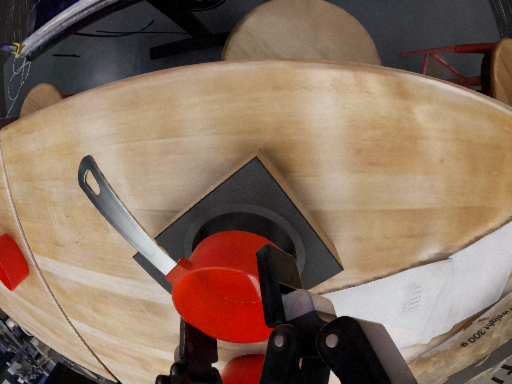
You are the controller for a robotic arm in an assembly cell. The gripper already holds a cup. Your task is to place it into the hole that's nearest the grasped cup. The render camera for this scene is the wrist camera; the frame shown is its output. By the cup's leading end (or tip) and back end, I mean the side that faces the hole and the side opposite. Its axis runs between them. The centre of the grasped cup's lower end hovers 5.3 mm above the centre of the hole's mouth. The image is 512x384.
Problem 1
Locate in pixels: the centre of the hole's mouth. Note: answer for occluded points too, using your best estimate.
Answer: (242, 260)
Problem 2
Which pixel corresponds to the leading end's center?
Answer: (240, 270)
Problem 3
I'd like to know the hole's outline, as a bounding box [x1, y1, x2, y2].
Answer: [191, 212, 296, 297]
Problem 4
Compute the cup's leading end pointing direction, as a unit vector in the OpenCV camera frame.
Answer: [0.11, -0.37, 0.92]
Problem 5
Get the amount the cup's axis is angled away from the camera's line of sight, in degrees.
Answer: 43°
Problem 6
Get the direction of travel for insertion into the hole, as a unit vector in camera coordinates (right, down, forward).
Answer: [0.08, -0.33, 0.94]
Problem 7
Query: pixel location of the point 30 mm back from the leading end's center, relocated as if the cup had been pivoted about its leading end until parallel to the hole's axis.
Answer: (232, 307)
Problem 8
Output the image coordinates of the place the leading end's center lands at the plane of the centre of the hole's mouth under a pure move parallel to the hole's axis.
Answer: (241, 265)
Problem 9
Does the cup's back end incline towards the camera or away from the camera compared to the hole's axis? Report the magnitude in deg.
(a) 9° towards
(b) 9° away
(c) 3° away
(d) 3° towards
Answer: c
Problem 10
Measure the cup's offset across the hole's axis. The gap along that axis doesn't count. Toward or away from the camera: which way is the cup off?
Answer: Away from the camera
